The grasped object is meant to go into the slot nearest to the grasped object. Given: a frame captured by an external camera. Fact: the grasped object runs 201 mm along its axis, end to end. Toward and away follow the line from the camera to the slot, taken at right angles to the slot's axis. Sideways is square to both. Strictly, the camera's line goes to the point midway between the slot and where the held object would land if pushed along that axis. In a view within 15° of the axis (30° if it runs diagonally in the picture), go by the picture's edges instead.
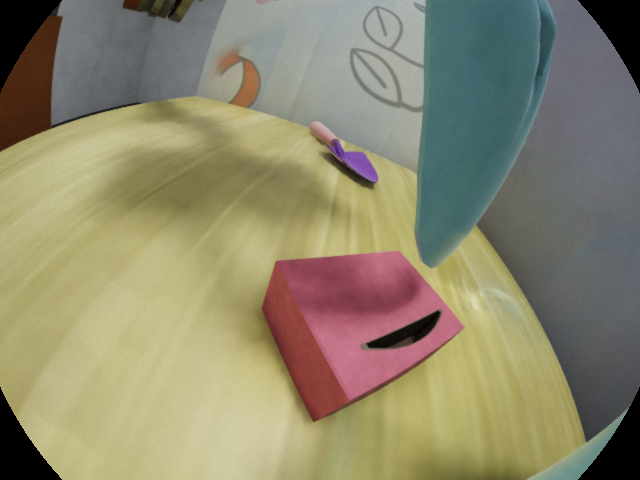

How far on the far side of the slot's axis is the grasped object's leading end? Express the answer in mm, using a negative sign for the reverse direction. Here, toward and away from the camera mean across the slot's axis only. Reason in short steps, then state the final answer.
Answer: Leading end at (433, 266), slot at (414, 332)
Gap along the axis ≈ 20.1 mm
Pushed straight in, it lands at (399, 307)
Its miss has a component of 6.9 px away from the camera
Scale that way ≈ 1.82 px/mm
Offset = 6.9 / 1.82 = 3.8 mm
Answer: 3.8
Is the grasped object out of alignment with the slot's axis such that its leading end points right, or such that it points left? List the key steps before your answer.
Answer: Leading end at (433, 266)
50 mm back along its center line: (510, 109)
If it were straight, that would be at (523, 117)
The difference has a component of 14.6 px left
At about 3.85 px/mm, that's 14.6 / 3.85 = 3.8 mm
Its rear end leans asin(3.8 / 50) = 4° that way, so its leading end points right
Answer: right
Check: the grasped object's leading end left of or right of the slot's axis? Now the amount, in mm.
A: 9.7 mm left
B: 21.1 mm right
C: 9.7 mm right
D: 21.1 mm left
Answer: A
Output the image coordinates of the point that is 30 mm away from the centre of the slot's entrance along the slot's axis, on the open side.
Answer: (475, 266)
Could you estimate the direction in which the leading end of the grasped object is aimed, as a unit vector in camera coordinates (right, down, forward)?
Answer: [-0.27, 0.81, 0.52]
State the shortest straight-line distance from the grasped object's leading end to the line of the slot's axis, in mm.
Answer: 10.4 mm
